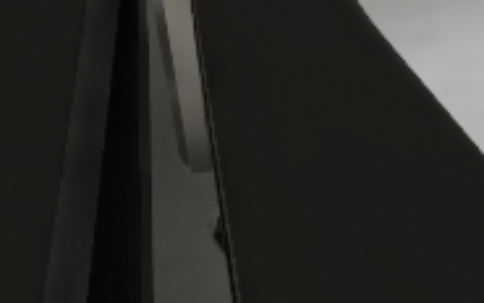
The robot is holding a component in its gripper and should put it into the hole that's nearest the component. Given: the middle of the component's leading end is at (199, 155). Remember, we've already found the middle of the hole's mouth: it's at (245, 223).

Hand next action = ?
Tilt the component's tail end 7° right and 9° to the far side, pivoting on its leading end. Move the component 7.9 mm right. Then slide it straight in.
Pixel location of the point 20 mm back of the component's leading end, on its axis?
(189, 83)
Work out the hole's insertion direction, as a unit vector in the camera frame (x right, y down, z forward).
[-0.11, 0.70, 0.71]
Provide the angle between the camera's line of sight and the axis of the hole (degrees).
28
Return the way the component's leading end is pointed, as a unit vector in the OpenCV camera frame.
[0.05, 0.61, 0.79]
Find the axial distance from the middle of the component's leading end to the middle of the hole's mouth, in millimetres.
13.2
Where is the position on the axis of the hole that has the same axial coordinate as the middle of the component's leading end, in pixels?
(259, 174)
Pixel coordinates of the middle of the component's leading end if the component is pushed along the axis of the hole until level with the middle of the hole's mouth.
(190, 205)
